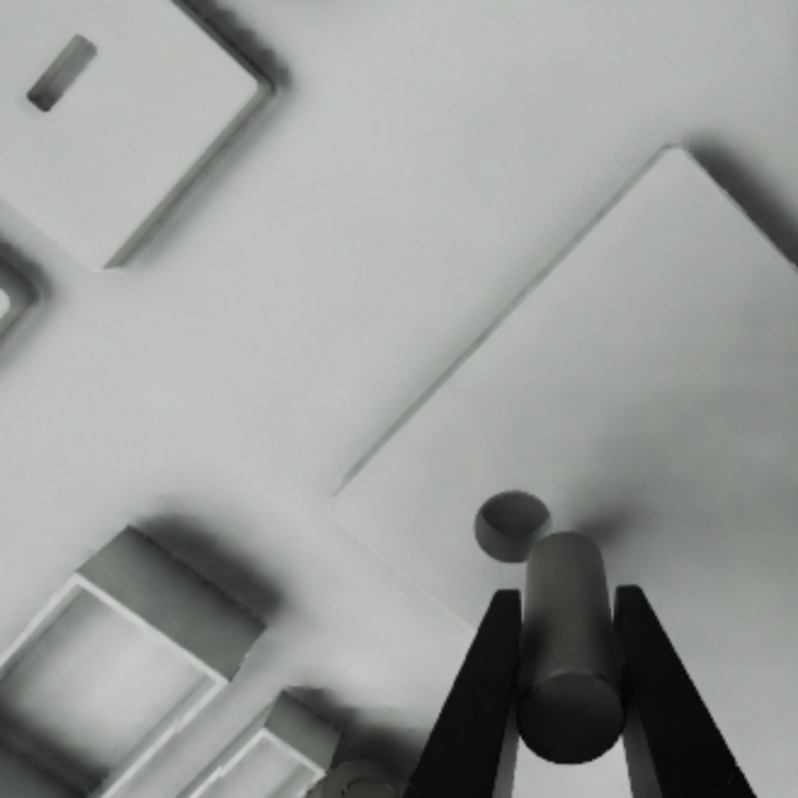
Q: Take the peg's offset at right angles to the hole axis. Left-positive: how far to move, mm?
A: 10.9 mm

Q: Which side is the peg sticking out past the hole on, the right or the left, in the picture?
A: right

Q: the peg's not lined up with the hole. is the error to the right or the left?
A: to the right

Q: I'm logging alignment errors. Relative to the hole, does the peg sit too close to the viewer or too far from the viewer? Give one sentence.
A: It sits too far from the viewer.

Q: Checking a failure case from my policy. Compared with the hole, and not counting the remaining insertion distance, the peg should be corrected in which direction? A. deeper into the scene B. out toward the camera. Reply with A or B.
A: B

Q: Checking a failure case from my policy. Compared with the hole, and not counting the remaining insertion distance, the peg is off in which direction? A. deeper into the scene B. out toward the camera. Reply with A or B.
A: A

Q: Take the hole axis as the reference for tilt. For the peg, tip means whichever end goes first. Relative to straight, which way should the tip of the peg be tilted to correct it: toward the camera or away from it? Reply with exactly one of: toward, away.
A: toward
